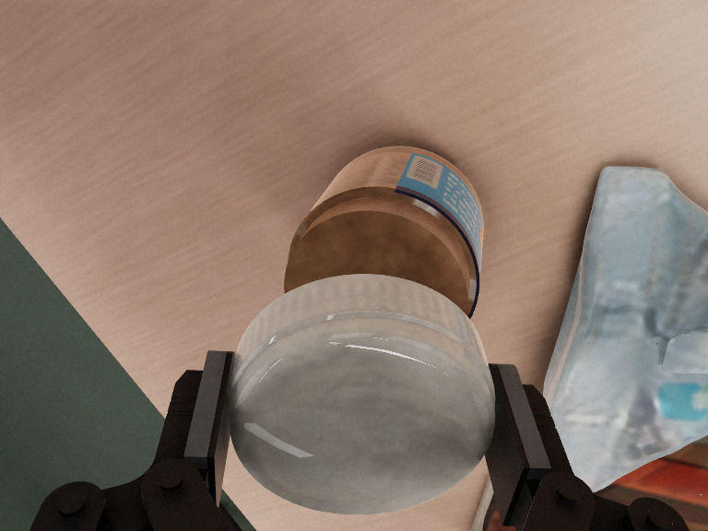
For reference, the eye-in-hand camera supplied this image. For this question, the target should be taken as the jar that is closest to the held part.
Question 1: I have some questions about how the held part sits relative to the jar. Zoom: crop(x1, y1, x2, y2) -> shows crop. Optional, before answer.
crop(120, 140, 510, 530)
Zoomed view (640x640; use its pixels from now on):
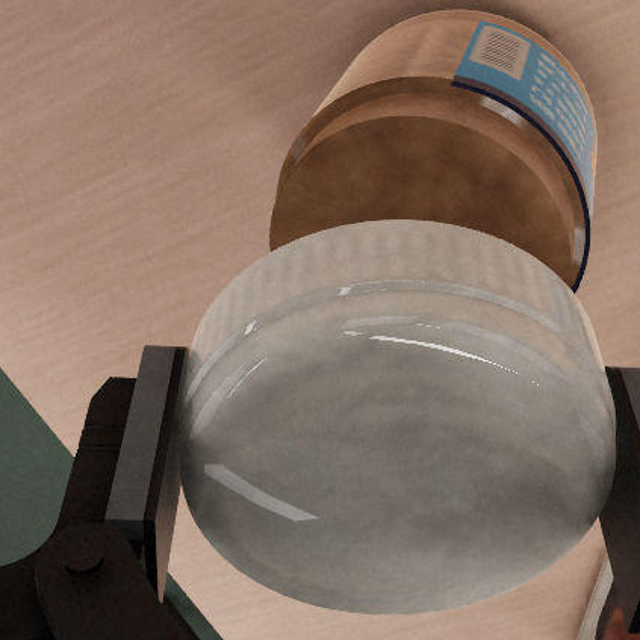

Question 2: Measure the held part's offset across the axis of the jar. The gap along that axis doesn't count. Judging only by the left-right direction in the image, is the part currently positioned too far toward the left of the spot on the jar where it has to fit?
No

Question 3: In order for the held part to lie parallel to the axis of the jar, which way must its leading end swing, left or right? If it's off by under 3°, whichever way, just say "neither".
Right

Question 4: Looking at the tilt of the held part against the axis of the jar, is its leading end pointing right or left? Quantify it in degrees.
Left, 16°

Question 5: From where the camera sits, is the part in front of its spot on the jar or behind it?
behind

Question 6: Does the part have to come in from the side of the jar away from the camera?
Yes

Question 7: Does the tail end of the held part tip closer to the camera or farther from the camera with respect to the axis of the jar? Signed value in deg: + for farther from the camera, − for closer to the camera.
5

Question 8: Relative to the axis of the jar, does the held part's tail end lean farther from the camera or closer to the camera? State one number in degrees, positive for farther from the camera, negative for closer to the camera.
5
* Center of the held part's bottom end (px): [394, 382]
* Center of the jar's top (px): [416, 259]
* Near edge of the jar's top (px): [464, 124]
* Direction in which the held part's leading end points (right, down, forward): [-0.03, -0.58, 0.82]
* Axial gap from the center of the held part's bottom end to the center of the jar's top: 38 mm
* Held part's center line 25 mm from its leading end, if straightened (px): [361, 478]
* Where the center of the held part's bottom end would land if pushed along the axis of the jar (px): [431, 275]
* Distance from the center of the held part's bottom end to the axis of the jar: 5 mm
